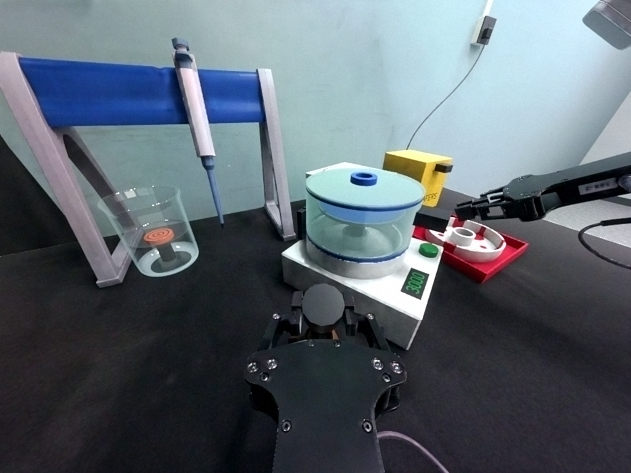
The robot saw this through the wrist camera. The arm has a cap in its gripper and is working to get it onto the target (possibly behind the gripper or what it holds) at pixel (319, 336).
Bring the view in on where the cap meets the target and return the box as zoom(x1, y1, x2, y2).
zoom(260, 280, 370, 390)
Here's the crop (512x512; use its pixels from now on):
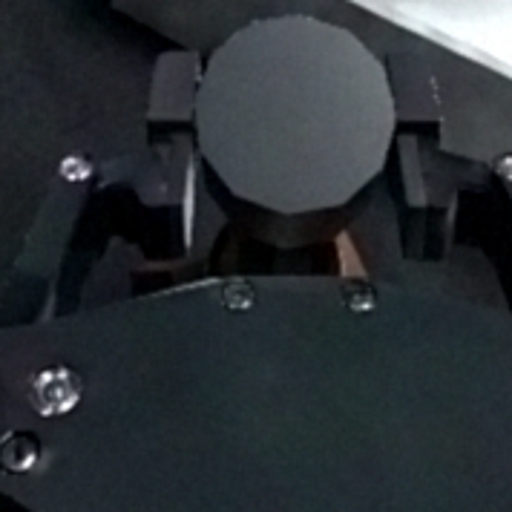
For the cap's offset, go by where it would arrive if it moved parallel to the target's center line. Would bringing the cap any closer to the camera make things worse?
No
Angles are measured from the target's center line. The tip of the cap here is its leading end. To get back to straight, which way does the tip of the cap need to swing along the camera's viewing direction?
Toward the camera
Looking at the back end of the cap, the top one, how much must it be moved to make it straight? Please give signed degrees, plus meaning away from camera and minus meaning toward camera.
+20°
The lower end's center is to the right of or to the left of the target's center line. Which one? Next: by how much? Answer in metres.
0.0021 m right
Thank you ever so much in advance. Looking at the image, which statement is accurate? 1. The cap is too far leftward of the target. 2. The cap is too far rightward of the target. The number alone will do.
2
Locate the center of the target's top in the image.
[275, 261]
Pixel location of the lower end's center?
[291, 150]
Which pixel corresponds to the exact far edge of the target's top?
[278, 200]
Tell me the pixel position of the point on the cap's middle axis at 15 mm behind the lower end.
[293, 122]
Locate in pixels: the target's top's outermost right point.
[343, 265]
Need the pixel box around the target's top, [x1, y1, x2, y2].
[208, 201, 342, 328]
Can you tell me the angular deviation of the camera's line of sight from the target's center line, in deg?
32
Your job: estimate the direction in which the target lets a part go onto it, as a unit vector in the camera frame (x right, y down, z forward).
[-0.01, 0.85, 0.53]
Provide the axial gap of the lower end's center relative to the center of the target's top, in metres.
0.0116
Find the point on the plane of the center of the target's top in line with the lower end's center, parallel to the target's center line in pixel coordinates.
[289, 188]
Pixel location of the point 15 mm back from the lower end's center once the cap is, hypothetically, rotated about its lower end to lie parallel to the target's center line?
[293, 96]
